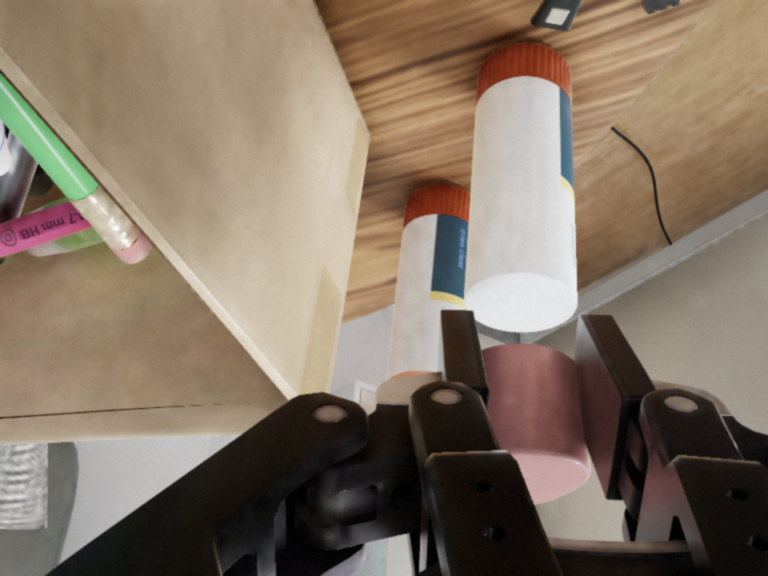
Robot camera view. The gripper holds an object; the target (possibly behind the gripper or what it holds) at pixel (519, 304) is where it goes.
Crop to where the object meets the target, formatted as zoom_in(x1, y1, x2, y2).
zoom_in(400, 230, 710, 540)
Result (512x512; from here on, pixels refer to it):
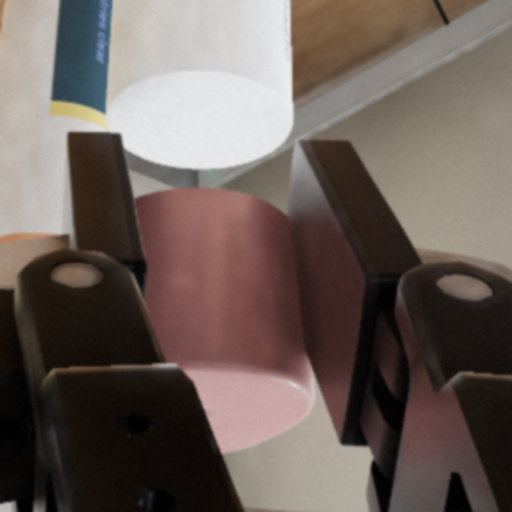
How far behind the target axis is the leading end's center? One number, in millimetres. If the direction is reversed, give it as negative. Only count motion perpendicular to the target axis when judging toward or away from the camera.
-2.8
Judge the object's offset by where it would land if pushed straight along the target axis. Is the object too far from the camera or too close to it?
Too close to the camera, by 2.8 mm.
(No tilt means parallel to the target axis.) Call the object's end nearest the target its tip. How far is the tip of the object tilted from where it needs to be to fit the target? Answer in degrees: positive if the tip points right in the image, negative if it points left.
-2.6°
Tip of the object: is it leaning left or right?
Left.
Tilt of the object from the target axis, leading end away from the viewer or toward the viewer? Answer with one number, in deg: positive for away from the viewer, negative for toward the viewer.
4.4
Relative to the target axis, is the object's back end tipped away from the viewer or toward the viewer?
toward
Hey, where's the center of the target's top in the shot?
(197, 123)
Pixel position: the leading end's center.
(193, 243)
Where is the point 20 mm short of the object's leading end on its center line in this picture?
(198, 379)
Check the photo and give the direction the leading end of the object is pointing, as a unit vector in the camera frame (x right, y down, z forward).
[0.07, -0.79, 0.61]
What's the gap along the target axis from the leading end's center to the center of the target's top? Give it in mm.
20.9 mm
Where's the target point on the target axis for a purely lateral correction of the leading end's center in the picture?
(195, 252)
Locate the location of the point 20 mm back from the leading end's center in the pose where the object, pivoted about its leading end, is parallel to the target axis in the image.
(191, 384)
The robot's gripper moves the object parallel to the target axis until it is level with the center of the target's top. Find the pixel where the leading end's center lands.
(196, 112)
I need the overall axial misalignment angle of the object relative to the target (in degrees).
5.1°
